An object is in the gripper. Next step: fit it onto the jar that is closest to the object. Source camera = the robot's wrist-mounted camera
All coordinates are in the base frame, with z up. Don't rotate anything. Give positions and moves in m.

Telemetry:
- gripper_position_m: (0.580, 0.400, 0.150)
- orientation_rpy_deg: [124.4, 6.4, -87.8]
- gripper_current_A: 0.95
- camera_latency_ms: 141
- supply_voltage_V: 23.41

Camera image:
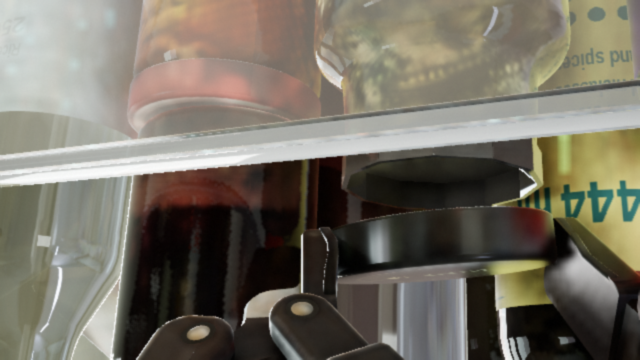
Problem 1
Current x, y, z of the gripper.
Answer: (0.580, 0.400, 0.150)
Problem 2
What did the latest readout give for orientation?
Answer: [124.4, 6.4, -87.8]
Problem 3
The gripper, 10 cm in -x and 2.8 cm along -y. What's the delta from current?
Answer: (-0.100, -0.028, 0.000)
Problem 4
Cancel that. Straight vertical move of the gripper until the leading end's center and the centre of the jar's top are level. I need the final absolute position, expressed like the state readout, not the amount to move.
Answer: (0.580, 0.400, 0.139)
